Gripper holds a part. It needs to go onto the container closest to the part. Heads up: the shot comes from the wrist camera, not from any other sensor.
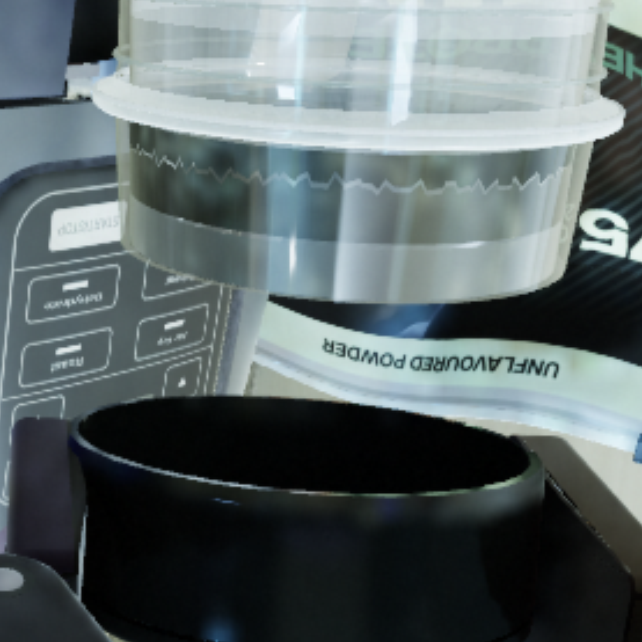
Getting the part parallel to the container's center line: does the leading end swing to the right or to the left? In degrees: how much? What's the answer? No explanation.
1° right
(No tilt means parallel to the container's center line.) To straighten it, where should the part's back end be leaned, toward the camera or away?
It should be leaned away from the camera.
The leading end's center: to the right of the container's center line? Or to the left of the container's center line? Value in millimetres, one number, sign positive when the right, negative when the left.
-2.6
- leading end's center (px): (297, 437)
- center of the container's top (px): (336, 245)
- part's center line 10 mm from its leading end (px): (292, 520)
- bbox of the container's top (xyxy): [119, 202, 566, 304]
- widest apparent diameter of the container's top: 447 px
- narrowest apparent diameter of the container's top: 98 px
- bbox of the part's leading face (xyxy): [64, 394, 544, 497]
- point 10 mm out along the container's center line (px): (329, 330)
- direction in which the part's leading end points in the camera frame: [0.04, -0.99, -0.12]
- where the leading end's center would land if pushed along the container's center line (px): (312, 245)
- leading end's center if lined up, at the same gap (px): (320, 438)
